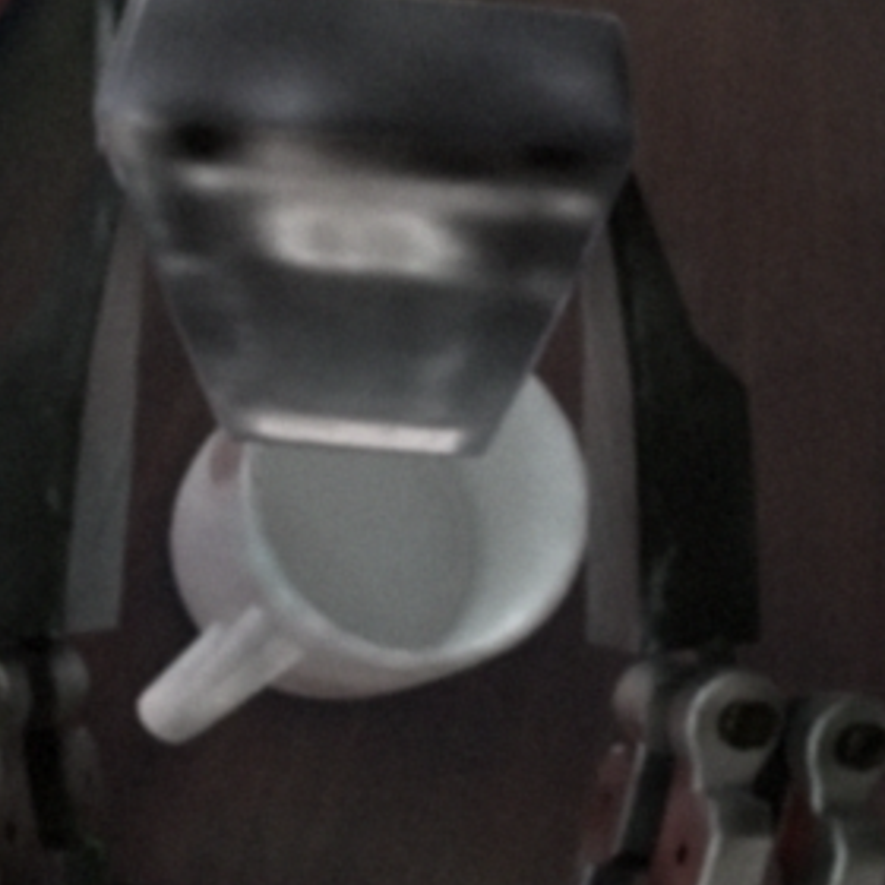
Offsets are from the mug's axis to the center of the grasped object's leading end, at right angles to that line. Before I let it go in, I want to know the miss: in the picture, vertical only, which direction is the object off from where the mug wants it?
Up
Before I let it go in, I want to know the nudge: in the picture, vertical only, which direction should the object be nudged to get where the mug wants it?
Down
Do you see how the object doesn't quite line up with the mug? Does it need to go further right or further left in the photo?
It needs to go further right.
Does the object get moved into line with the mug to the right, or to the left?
right
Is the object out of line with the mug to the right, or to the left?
left
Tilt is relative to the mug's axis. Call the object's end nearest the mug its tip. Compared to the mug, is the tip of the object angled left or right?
Right.
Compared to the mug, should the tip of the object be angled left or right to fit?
Left.
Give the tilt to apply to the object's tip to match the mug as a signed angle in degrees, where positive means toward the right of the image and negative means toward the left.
-16°
